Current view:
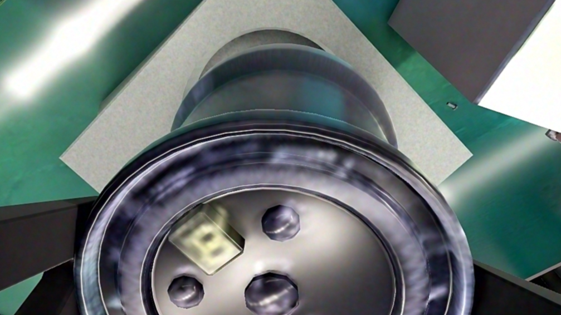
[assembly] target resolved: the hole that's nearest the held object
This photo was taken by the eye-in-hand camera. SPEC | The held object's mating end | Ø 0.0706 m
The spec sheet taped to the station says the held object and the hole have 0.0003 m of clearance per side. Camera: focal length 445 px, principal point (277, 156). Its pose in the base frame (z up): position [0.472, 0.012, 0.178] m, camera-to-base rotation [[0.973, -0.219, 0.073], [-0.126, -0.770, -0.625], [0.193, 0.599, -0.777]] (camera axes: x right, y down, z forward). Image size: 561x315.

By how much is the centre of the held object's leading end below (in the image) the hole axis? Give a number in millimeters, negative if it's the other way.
5.0

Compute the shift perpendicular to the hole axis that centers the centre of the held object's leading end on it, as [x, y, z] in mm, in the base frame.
[-3.7, 5.1, -2.9]

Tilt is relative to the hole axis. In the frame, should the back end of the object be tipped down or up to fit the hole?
up

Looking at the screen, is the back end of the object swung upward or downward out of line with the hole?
downward

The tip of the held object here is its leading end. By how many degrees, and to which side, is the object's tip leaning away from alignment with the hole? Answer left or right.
2.1 degrees, right

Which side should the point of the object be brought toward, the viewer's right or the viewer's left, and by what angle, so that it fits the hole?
The viewer's left, 2.1°

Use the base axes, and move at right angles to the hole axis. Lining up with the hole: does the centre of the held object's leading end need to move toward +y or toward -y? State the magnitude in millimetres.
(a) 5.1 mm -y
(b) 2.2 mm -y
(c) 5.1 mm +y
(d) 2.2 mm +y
c

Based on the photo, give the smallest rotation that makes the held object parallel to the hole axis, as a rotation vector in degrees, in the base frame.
[-9, 3, -3]

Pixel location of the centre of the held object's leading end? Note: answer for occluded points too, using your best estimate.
(282, 151)

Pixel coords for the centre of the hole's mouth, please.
(270, 120)

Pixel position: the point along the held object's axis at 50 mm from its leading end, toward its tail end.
(276, 238)

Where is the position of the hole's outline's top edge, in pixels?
(269, 26)

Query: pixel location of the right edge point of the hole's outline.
(360, 120)

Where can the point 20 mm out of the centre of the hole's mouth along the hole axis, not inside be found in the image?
(269, 129)

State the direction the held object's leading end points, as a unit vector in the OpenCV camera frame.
[0.04, -0.40, 0.91]

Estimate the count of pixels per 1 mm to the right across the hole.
2.5

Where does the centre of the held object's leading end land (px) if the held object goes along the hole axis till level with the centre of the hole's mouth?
(282, 132)
